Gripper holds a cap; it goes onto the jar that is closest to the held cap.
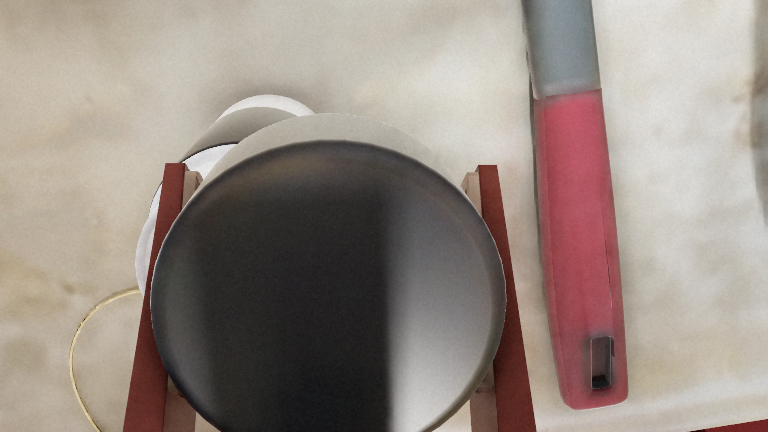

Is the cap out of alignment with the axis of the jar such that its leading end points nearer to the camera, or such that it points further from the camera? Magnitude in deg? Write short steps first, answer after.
If it were straight, the cap would be seen about 22° from end-on
It's seen about 23° from end-on
Its rear end leans 23 - 22 = 1° further from the camera, so its leading end points nearer to the camera
Answer: Nearer, 1 degree
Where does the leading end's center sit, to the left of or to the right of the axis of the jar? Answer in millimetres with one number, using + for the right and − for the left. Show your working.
Leading end at [332, 257], jar at [233, 270]
Gap along the axis ≈ 26.8 mm
Pushed straight on, it lands at [332, 209]
Its miss has a component of 84.4 px to the right
Scale that way ≈ 4.71 px/mm
Offset = 84.4 / 4.71 = 17.9 mm
Answer: 17.9
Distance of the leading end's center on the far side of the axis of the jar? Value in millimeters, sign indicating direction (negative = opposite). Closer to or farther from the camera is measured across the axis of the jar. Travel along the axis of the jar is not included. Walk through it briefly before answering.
Leading end at [332, 257], jar at [233, 270]
Gap along the axis ≈ 26.8 mm
Pushed straight on, it lands at [332, 209]
Its miss has a component of 79.3 px nearer to the camera
Scale that way ≈ 4.36 px/mm
Offset = 79.3 / 4.36 = 18.2 mm
Answer: -18.2
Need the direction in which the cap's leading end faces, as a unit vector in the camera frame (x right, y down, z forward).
[-0.08, -0.32, 0.94]
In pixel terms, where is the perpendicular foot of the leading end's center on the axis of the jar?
[210, 331]
